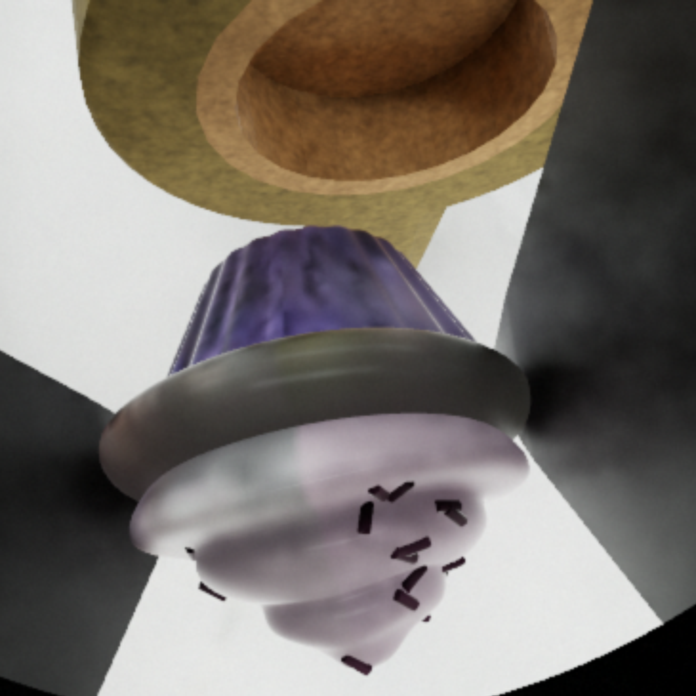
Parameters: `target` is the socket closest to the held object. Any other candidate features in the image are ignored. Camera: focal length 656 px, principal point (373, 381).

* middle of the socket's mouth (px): (396, 100)
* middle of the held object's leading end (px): (306, 281)
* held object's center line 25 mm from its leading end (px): (333, 442)
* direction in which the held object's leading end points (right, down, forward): [-0.18, -0.91, 0.36]
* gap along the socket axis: 18.9 mm
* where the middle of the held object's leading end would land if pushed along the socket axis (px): (287, 164)

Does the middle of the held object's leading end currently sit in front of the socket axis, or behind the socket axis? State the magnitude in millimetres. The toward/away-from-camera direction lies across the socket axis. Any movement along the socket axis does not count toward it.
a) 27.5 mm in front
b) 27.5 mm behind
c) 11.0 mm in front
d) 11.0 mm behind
d

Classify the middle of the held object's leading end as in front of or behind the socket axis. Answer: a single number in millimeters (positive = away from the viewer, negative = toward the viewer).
11.0

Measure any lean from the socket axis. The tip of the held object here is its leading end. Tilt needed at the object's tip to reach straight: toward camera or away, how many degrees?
Toward, 11.1°

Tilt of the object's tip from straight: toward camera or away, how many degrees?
Away, 11.1°

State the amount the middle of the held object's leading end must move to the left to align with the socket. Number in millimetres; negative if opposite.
-16.9

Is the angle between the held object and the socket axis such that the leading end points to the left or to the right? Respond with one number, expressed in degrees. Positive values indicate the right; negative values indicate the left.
-1.1
